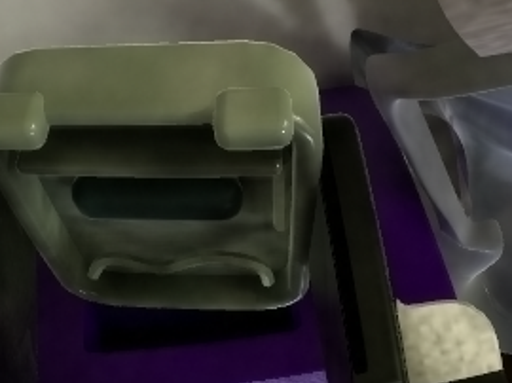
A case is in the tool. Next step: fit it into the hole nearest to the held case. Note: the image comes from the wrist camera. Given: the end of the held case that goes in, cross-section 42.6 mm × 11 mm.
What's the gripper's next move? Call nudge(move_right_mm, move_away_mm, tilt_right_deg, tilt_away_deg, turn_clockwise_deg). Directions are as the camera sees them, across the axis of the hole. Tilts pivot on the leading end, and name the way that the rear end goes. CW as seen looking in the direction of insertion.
nudge(-1.6, 0.4, 1, 4, -9)
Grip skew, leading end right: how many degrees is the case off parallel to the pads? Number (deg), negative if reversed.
2
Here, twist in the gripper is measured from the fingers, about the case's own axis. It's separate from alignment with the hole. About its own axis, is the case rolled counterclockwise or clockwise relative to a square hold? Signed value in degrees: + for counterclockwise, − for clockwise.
-9
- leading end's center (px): (190, 284)
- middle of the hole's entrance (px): (189, 317)
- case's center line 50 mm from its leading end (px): (146, 108)
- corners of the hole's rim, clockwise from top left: (84, 300), (292, 276), (302, 328), (83, 353)
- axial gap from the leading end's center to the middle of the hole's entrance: 14 mm
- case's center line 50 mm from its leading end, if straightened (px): (146, 88)
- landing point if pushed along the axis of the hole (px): (197, 316)
